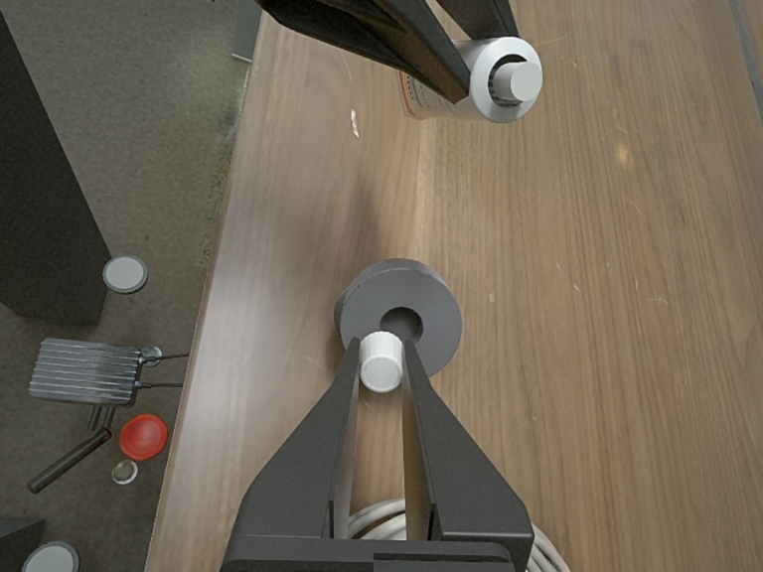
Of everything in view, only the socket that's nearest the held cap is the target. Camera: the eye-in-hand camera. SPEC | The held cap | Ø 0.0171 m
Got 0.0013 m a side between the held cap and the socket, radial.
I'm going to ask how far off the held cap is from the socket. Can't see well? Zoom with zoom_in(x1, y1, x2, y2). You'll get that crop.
zoom_in(300, 260, 440, 400)
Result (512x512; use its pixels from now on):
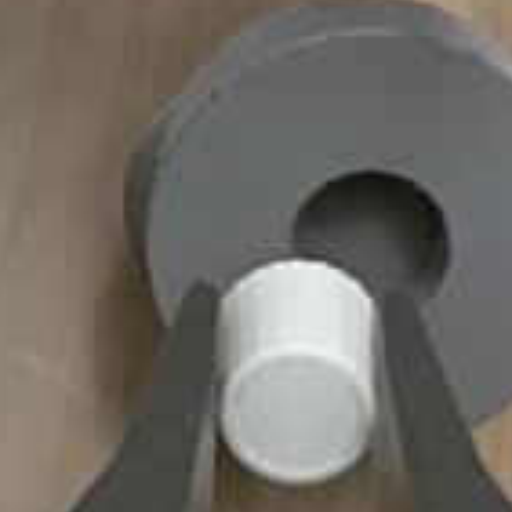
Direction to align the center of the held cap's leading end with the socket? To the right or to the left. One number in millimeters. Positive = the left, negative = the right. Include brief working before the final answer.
Leading end at (297, 336), socket at (369, 249)
Gap along the axis ≈ 35.0 mm
Pushed straight in, it lands at (292, 230)
Its miss has a component of 74.2 px to the left
Scale that way ≈ 8.28 px/mm
Offset = 74.2 / 8.28 = 9.0 mm
Final answer: -9.0
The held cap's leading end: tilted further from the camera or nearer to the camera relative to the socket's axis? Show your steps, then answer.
If it were straight, the held cap would be seen about 21° from end-on
It's seen about 26° from end-on
Its back end leans 26 - 21 = 5° further from the camera, so its leading end points nearer to the camera
Final answer: Nearer
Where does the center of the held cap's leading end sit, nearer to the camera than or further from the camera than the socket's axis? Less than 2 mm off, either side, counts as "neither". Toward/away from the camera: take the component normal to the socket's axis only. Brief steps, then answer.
Leading end at (297, 336), socket at (369, 249)
Gap along the axis ≈ 35.0 mm
Pushed straight in, it lands at (292, 230)
Its miss has a component of 26.9 px nearer to the camera
Scale that way ≈ 7.89 px/mm
Offset = 26.9 / 7.89 = 3.4 mm
Final answer: Nearer
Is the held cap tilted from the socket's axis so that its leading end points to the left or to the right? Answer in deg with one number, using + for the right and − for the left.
1
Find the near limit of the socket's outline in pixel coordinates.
(361, 170)
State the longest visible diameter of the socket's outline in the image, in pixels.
164
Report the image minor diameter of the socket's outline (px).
155
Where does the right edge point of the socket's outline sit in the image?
(451, 240)
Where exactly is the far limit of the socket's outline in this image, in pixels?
(377, 326)
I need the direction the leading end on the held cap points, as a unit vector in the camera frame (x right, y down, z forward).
[0.00, -0.31, 0.95]
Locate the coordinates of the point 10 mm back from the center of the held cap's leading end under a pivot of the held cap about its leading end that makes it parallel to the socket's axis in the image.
(299, 374)
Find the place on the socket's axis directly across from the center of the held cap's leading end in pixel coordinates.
(388, 357)
